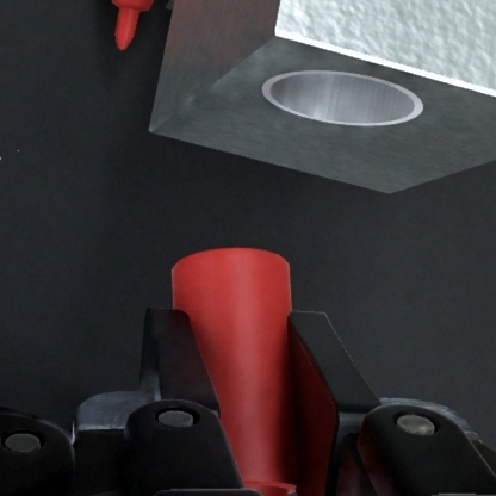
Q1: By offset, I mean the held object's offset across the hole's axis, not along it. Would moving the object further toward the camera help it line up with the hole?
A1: Yes

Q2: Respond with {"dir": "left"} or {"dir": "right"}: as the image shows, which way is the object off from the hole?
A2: {"dir": "left"}

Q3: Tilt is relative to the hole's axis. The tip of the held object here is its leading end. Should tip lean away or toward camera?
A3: toward

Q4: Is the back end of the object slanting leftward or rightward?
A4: It slants rightward.

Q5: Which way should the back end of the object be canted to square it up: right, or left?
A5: It should be canted left.

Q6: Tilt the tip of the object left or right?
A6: Right
